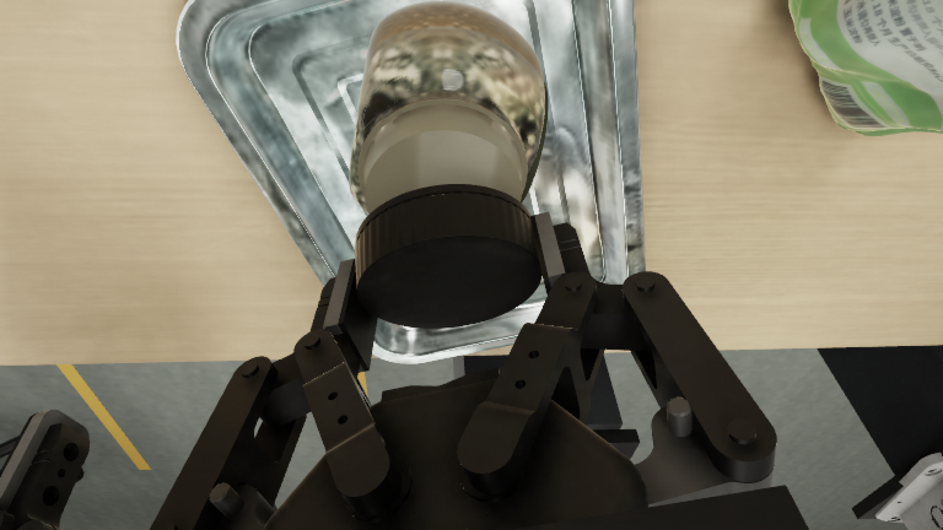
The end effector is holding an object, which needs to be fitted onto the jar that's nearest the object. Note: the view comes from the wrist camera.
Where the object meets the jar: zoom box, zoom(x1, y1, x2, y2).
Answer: zoom(300, 90, 610, 400)
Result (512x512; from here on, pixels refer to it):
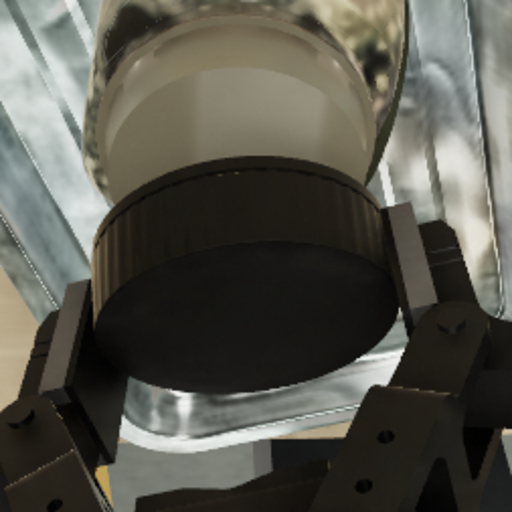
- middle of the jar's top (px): (238, 181)
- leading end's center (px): (241, 250)
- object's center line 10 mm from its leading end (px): (246, 289)
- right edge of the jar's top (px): (367, 176)
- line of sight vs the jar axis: 38°
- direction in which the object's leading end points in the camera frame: [-0.13, -0.85, 0.52]
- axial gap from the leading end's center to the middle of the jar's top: 8.2 mm
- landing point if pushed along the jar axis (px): (240, 225)

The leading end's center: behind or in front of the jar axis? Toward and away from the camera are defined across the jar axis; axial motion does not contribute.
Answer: behind

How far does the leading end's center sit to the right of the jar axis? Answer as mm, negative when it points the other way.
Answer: +0.1

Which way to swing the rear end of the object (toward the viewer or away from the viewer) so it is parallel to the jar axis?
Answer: toward

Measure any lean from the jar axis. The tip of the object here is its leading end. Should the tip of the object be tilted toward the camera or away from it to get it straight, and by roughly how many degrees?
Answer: Away from the camera, 14°

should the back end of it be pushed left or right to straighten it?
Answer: left

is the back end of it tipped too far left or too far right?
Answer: right
